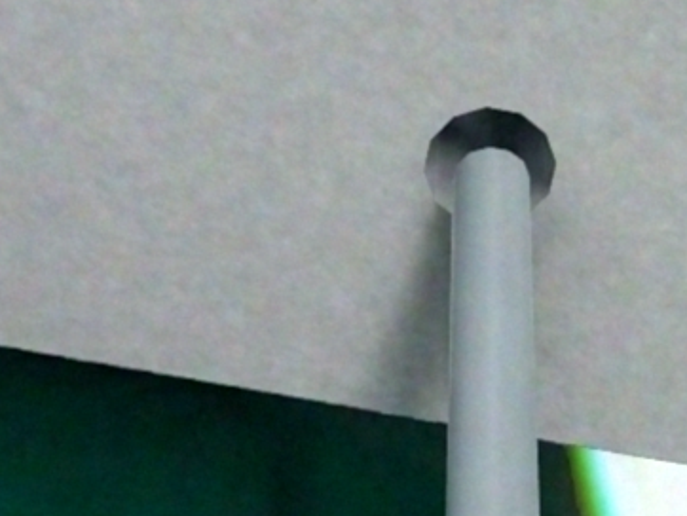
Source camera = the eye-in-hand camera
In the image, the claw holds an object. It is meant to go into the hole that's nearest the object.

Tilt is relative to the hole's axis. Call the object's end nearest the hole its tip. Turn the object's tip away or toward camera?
away
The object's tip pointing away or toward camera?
toward
